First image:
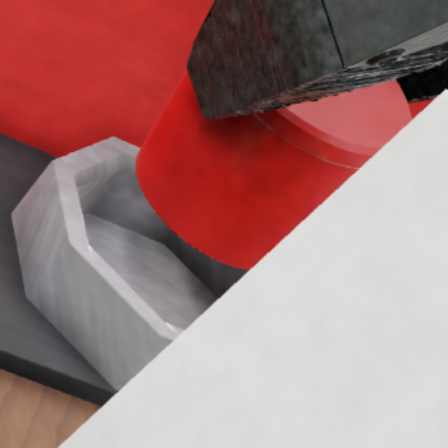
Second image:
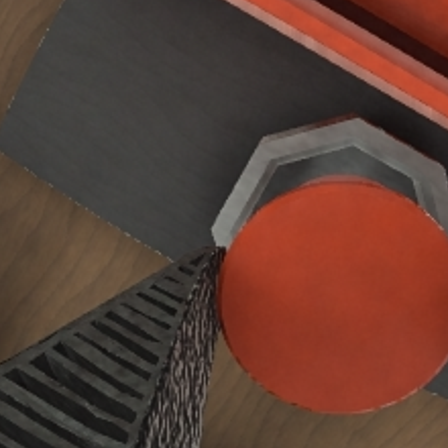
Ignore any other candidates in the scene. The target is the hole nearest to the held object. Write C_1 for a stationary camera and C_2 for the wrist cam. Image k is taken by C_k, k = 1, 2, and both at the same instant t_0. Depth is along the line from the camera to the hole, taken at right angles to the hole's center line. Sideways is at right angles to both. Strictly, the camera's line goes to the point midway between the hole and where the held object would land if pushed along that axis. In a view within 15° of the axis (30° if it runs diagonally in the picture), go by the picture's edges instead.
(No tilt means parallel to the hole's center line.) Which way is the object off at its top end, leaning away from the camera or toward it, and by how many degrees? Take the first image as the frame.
Toward the camera, 3°

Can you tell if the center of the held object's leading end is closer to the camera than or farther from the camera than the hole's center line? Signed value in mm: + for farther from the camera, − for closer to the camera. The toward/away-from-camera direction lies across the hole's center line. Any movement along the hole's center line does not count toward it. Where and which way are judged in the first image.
0.7

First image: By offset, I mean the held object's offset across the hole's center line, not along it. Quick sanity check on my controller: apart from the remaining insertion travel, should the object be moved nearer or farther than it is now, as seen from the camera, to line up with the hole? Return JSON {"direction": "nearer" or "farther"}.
{"direction": "nearer"}

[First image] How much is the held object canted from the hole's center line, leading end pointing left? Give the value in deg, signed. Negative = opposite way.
-1

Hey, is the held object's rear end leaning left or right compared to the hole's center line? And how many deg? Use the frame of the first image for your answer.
1 degree left

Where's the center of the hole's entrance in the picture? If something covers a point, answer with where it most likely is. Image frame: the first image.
[186, 251]

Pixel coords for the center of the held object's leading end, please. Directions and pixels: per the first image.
[212, 204]

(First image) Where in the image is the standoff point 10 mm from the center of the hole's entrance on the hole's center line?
[218, 213]

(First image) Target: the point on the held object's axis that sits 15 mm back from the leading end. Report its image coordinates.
[258, 145]

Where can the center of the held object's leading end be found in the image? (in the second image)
[341, 249]

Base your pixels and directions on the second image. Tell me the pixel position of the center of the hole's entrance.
[339, 245]

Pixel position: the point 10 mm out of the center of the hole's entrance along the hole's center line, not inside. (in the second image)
[342, 258]

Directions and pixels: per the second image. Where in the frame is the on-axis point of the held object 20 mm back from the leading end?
[341, 280]

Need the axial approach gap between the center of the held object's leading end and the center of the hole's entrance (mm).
10.3

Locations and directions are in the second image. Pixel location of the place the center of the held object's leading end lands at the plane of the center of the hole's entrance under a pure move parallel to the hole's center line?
[338, 237]

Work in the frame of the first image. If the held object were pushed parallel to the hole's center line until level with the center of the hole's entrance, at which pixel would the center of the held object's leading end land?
[179, 243]
